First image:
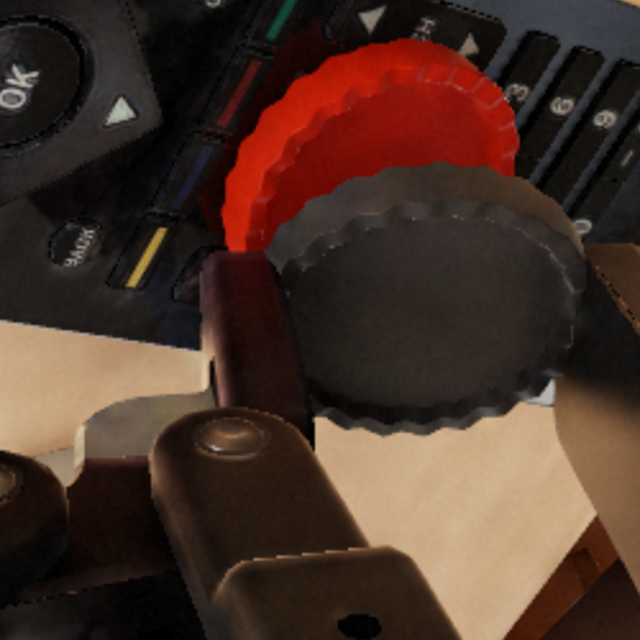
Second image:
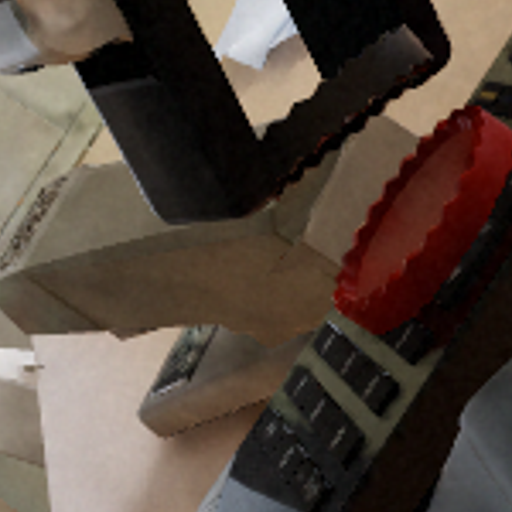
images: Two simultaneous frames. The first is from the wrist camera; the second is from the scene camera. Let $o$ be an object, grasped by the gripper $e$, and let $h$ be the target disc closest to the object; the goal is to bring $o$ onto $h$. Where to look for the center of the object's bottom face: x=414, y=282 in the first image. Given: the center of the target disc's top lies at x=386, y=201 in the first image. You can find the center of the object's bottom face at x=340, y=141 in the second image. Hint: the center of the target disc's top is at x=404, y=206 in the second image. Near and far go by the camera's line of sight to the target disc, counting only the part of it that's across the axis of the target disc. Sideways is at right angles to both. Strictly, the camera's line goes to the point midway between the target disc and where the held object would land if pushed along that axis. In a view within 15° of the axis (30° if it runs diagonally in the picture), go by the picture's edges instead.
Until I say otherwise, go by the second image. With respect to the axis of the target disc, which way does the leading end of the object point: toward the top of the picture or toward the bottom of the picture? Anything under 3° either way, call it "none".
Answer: Down
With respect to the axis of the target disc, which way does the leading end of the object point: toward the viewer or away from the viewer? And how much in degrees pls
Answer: 16° toward
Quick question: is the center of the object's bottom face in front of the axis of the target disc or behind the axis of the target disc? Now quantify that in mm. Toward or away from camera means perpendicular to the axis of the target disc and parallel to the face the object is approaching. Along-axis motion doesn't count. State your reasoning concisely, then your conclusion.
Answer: The second image: leading end at x=340, y=141, target disc at x=404, y=206
The first image: leading end at x=414, y=282, target disc at x=386, y=201
Let g be the gap along the axis, d the offset away from the second image's camera, and s the offset downward in the second image
s ≈ -2.4 mm
In the second image it looks 11.8 mm out along the axis: 0.96 g + 0.27 d = 11.8
In the first image it looks -3.5 mm across the axis (right is positive): -0.93 d + 0.37 s = -3.5
Solving: g = 11.5 mm, d = 2.8 mm
Final answer: 2.8 mm behind
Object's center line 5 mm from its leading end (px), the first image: x=422, y=318
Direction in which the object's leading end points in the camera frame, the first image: [0.01, -0.65, 0.76]
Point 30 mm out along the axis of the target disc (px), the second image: x=216, y=80
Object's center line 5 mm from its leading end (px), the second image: x=316, y=112
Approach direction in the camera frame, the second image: [0.81, 0.54, 0.25]
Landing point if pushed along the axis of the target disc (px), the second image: x=409, y=188
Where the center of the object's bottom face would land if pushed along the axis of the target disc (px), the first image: x=357, y=218
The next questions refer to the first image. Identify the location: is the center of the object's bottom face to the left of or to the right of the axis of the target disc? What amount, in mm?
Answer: 3.5 mm left
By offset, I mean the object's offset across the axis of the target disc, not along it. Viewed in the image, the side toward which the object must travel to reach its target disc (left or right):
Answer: Right
